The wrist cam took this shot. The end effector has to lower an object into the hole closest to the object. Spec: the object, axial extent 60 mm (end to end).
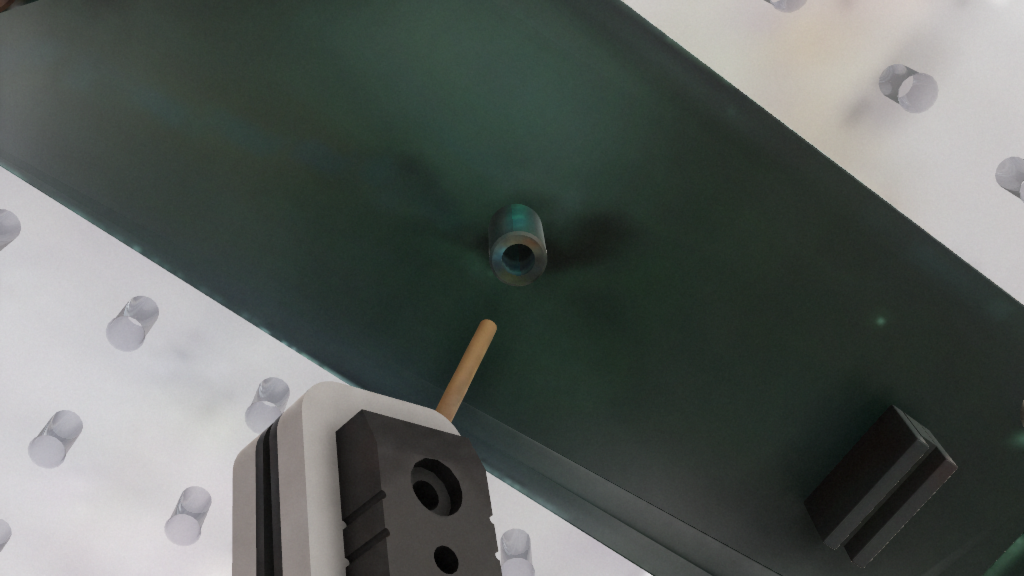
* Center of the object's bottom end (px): (488, 325)
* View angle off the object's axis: 39°
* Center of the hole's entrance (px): (518, 259)
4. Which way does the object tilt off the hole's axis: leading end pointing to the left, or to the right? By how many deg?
Right, 18°
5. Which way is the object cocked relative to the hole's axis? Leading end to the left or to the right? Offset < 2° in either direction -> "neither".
Right
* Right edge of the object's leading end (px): (497, 326)
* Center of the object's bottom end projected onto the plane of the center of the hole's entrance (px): (488, 321)
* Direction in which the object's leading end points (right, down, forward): [0.27, -0.54, 0.79]
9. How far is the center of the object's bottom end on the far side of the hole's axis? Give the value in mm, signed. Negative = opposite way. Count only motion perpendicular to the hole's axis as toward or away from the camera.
8.8
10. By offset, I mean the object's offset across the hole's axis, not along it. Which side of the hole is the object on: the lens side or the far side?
the far side
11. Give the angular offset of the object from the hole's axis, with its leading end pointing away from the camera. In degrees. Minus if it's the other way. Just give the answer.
-14
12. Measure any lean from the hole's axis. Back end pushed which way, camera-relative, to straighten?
Toward the camera.
